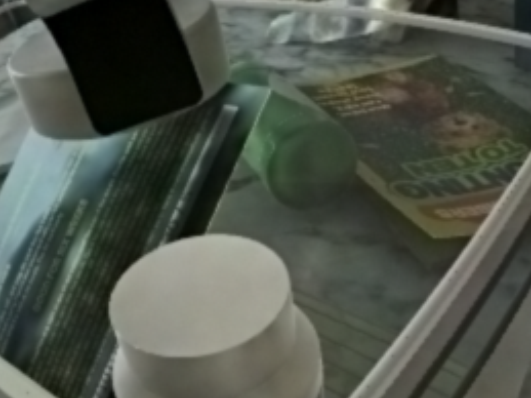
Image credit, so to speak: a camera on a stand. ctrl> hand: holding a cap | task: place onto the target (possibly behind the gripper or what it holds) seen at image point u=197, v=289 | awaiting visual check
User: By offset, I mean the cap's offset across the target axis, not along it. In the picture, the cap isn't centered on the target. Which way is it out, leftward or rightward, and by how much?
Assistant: Leftward, 2.6 mm

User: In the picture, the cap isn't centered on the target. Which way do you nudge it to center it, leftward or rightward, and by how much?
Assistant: Rightward, 2.6 mm

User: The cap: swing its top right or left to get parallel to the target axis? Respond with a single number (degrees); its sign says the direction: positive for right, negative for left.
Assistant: 1

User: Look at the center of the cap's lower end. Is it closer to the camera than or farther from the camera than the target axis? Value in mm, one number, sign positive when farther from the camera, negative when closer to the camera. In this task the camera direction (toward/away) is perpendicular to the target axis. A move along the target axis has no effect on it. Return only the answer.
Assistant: 28.5

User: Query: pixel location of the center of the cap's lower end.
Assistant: (129, 89)

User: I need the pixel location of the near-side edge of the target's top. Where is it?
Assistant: (214, 354)

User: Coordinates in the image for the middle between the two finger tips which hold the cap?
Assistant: (155, 74)

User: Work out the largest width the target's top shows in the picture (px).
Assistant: 184

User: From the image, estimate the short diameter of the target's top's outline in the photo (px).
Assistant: 119

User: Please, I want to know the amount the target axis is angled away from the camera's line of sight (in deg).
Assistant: 51

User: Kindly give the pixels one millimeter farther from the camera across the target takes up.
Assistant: 2.9

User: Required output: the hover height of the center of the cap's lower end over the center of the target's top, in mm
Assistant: 37.7

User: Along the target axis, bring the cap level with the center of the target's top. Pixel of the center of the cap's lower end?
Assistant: (168, 223)
